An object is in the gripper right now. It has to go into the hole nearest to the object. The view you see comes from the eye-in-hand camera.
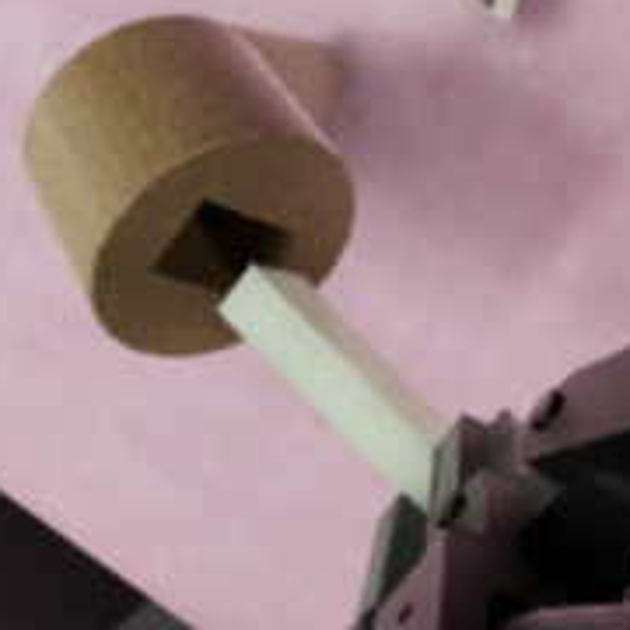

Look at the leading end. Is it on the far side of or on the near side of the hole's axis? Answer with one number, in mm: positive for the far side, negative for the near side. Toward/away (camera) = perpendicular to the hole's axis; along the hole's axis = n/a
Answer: 6
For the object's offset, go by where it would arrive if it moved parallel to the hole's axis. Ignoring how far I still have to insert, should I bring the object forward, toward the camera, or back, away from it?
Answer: I should bring it forward.
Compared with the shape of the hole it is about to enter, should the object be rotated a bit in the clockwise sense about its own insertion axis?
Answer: No
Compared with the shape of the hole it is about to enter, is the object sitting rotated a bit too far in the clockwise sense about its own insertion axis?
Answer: Yes
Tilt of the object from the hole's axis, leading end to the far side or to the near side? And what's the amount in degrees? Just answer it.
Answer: 13° to the near side
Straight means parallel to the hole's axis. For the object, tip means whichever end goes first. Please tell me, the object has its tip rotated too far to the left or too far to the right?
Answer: Too far to the left.
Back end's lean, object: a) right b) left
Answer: a
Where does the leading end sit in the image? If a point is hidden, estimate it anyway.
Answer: (261,292)
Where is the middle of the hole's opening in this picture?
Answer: (228,253)
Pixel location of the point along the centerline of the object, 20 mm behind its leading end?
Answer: (342,368)
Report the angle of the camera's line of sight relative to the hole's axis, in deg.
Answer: 50
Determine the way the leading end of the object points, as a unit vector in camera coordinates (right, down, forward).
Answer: [-0.68, -0.65, 0.34]
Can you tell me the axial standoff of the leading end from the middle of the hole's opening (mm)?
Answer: 6
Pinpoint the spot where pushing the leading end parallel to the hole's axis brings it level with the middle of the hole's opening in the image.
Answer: (246,270)
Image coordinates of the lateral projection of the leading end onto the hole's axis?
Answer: (243,276)
